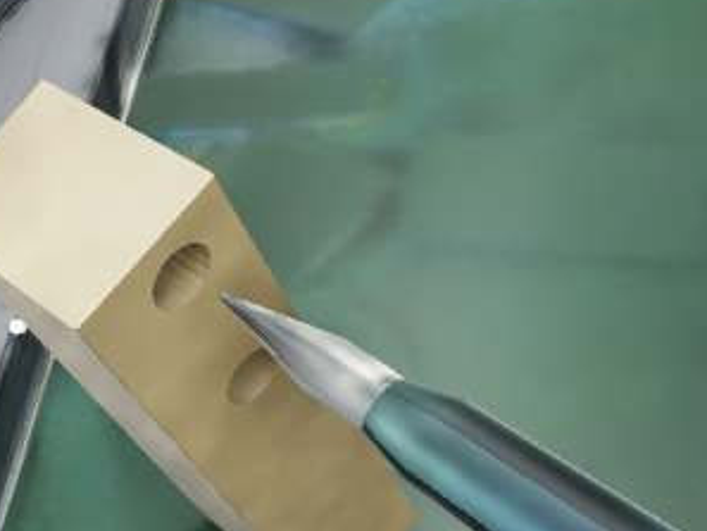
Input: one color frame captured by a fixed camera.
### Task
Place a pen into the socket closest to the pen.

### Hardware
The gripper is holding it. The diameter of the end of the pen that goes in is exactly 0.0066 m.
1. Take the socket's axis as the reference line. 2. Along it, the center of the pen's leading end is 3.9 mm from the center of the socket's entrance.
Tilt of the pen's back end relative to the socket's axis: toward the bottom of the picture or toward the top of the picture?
down
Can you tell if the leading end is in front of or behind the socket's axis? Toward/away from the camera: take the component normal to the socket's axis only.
behind
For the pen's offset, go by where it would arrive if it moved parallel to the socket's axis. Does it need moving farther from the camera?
No.
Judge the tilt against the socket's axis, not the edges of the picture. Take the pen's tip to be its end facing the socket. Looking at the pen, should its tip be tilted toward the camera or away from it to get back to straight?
away
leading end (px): [223, 296]
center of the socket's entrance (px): [181, 277]
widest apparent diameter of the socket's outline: 79 px
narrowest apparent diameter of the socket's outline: 44 px
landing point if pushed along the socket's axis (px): [198, 280]
